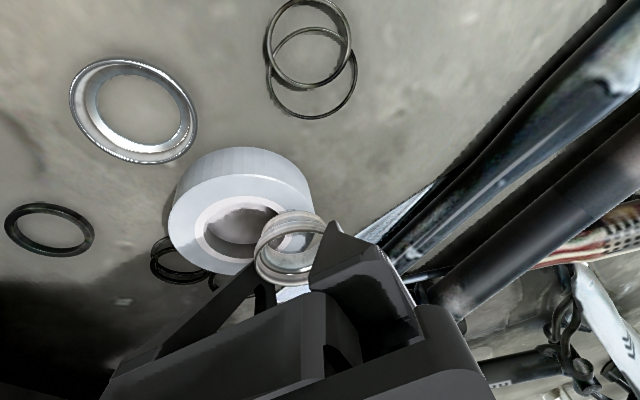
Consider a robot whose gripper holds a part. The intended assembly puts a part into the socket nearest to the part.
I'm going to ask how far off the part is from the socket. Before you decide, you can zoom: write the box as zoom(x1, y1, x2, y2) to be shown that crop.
zoom(150, 80, 460, 390)
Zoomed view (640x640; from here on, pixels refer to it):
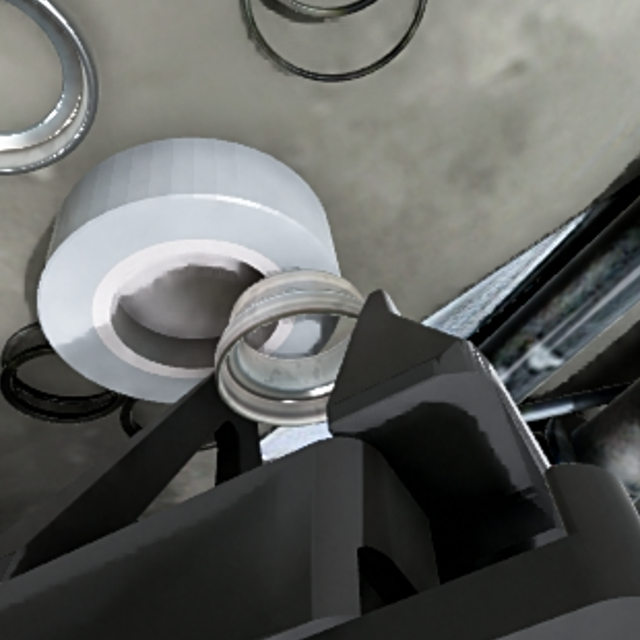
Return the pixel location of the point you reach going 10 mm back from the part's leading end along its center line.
(303, 348)
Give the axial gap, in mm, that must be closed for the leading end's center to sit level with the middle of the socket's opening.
2.9 mm
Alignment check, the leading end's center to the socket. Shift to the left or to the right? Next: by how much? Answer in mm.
24.4 mm left
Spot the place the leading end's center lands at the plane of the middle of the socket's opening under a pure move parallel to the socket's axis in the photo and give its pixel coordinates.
(297, 310)
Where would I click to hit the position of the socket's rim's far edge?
(205, 368)
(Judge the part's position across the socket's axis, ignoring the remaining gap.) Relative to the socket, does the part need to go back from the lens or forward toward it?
Forward toward the lens, 1.4 mm.
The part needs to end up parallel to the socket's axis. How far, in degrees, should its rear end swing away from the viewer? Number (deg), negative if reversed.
0.4
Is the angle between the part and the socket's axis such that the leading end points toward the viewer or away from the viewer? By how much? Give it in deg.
0.4° away
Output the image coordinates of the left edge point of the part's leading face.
(229, 324)
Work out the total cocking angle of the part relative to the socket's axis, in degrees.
0.4
